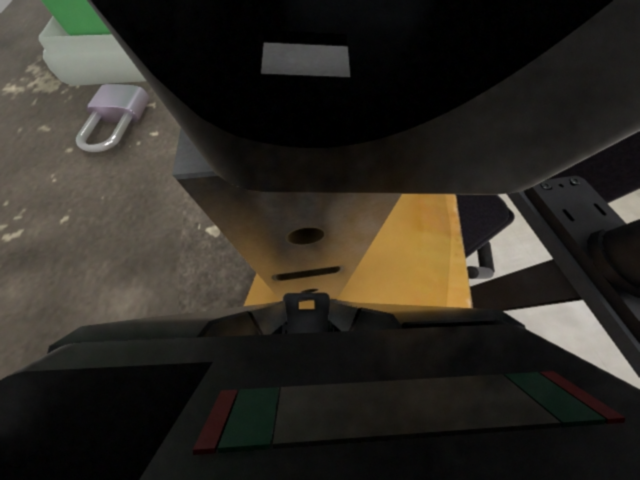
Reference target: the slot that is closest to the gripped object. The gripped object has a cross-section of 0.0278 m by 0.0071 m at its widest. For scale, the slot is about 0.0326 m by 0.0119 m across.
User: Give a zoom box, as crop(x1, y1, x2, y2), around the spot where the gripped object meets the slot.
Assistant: crop(240, 210, 380, 350)
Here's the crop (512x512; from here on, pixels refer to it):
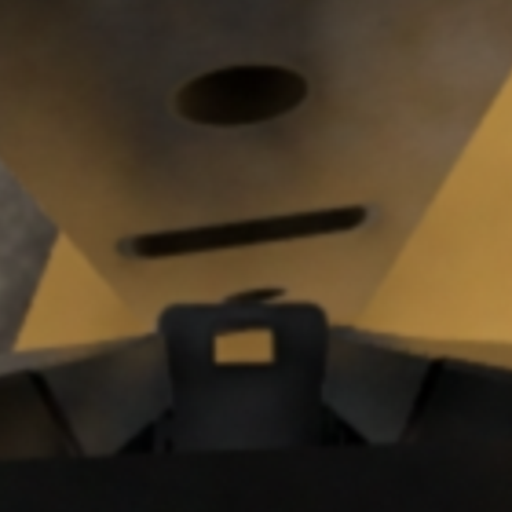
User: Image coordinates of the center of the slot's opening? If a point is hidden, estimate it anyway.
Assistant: (250, 233)
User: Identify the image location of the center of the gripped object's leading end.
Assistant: (242, 302)
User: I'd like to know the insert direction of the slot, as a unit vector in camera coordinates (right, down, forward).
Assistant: [-0.15, -0.90, 0.42]
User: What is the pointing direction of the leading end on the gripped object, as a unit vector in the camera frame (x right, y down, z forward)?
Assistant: [-0.04, -0.92, 0.38]
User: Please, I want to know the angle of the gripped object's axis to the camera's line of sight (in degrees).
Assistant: 81°
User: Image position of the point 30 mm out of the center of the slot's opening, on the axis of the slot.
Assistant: (282, 471)
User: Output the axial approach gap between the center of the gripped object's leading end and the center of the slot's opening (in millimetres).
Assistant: 7.6 mm
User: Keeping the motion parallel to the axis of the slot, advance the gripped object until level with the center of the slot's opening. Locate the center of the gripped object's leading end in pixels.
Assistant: (236, 250)
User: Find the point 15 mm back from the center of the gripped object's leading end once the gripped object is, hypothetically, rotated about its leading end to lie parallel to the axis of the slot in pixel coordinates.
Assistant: (256, 413)
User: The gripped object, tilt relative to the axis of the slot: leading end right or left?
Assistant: right
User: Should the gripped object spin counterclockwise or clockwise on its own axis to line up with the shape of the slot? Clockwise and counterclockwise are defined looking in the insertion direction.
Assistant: counterclockwise
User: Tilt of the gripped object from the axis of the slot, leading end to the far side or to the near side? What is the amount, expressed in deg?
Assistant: near side, 2°
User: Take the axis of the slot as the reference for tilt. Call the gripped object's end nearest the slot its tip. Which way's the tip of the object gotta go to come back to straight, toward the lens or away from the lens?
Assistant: Away
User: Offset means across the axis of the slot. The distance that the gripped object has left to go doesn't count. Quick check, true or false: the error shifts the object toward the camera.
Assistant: False
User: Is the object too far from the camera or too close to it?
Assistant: Too far from the camera, by 7.9 mm.
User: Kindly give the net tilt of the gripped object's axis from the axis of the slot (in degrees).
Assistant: 7°
